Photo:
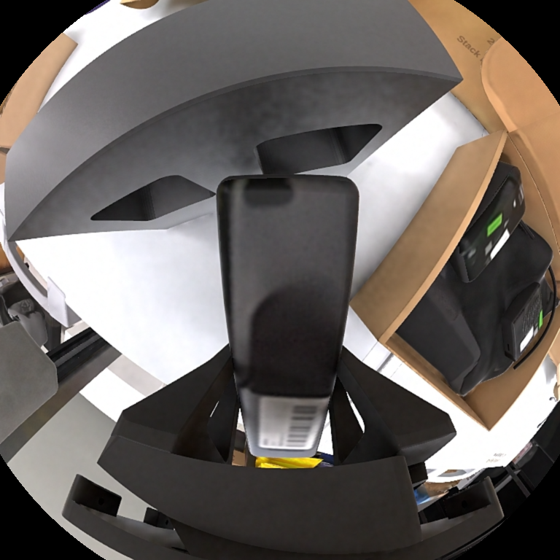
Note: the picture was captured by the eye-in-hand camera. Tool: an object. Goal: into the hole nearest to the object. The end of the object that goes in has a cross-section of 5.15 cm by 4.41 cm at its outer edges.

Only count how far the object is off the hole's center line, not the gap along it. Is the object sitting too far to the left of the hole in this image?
Yes
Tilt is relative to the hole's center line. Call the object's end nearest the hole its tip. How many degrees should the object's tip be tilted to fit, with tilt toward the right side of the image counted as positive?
-15°
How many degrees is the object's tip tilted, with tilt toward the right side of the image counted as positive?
15°
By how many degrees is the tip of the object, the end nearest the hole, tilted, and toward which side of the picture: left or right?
15° to the right
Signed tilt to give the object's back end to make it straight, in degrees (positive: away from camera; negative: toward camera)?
-7°
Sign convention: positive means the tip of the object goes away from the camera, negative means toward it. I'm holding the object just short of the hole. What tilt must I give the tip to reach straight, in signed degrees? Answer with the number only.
7
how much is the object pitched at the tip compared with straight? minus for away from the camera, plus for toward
+7°
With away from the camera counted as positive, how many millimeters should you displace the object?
13.7 mm
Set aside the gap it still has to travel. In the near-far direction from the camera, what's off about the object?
It's too near the camera.
